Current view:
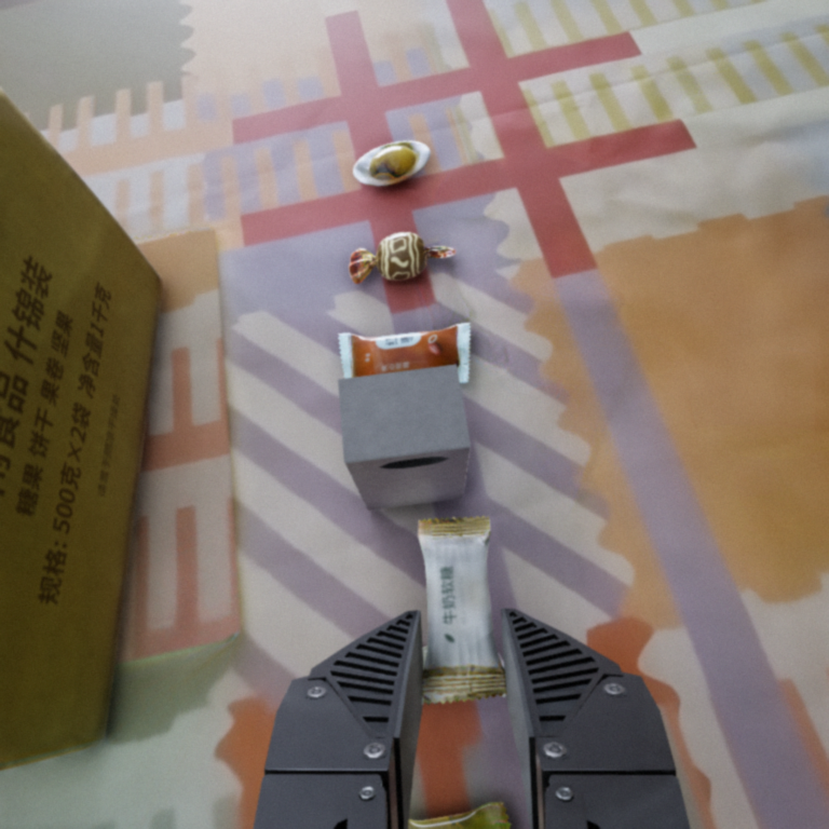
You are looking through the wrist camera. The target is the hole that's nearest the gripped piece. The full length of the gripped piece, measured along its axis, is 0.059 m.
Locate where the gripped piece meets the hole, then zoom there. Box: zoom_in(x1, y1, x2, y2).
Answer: zoom_in(340, 440, 680, 780)
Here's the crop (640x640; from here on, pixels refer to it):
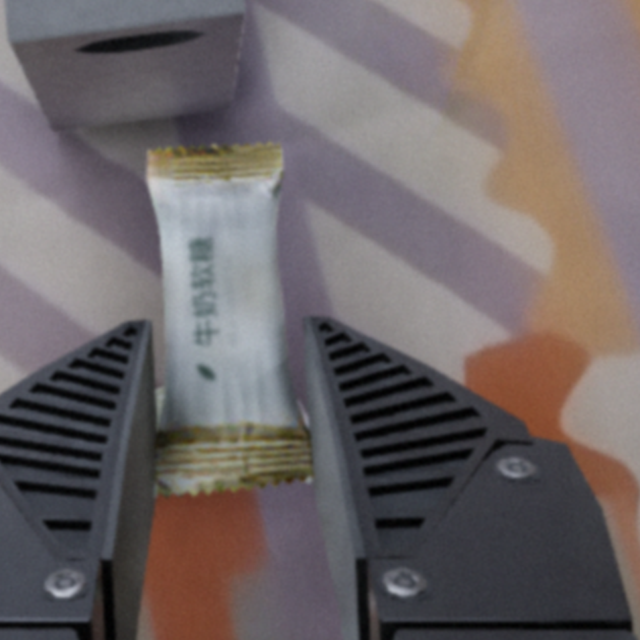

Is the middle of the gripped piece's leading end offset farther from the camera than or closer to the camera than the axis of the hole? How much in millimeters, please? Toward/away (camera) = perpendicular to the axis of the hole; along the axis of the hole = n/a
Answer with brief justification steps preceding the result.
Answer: Leading end at (213, 144), hole at (141, 42)
Gap along the axis ≈ 19.3 mm
Pushed straight in, it lands at (199, 47)
Its miss has a component of 13.0 px farther from the camera
Scale that way ≈ 1.66 px/mm
Offset = 13.0 / 1.66 = 7.8 mm
Answer: 7.8 mm farther

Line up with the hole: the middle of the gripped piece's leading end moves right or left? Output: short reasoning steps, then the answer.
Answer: Leading end at (213, 144), hole at (141, 42)
Gap along the axis ≈ 19.3 mm
Pushed straight in, it lands at (199, 47)
Its miss has a component of 56.5 px right
Scale that way ≈ 5.19 px/mm
Offset = 56.5 / 5.19 = 10.9 mm
Answer: left

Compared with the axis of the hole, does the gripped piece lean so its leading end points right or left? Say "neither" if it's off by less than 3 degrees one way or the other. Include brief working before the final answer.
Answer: Leading end at (213, 144)
50 mm back along its center line: (233, 437)
If it were straight, that would be at (258, 435)
The difference has a component of 25.1 px left
At about 5.98 px/mm, that's 25.1 / 5.98 = 4.2 mm
Its tail end leans asin(4.2 / 50) = 5° that way, so its leading end points right
Answer: right
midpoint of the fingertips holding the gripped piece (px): (230, 398)
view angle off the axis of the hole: 71 degrees
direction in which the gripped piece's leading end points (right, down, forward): [-0.03, -0.88, 0.47]
